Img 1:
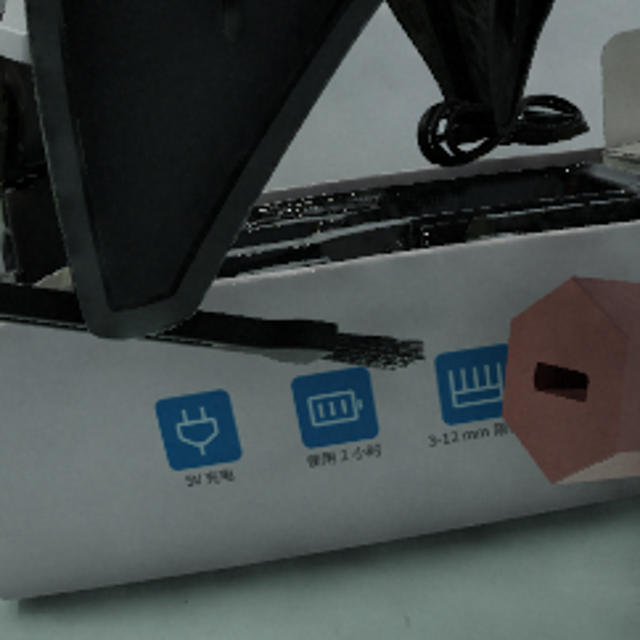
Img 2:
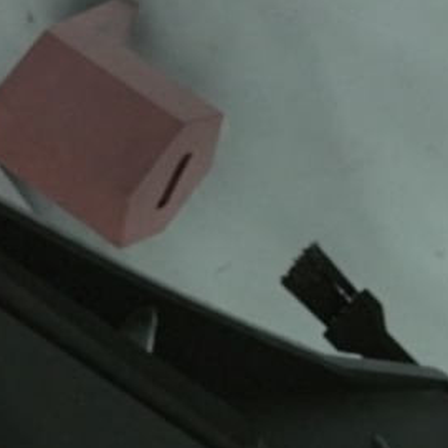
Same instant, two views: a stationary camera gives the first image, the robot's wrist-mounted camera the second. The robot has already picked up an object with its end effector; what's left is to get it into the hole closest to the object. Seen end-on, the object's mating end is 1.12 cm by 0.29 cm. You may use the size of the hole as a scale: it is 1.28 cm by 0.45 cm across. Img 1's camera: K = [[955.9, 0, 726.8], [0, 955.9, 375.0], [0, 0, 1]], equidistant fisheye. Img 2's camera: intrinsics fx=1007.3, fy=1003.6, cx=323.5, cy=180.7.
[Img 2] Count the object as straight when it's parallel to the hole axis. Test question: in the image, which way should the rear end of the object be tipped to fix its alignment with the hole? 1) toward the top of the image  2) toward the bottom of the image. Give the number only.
1

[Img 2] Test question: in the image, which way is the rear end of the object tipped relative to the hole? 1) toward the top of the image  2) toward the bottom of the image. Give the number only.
2

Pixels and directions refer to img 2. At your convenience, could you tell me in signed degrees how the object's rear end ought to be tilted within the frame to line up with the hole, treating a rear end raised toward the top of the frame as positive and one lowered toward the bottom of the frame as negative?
+11°

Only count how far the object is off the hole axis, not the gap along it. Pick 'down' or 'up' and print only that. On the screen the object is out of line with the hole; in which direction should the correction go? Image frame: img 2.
down

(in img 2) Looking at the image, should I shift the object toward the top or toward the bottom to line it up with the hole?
Shift it toward the bottom of the image.

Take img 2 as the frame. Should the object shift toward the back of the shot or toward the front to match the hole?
Toward the back
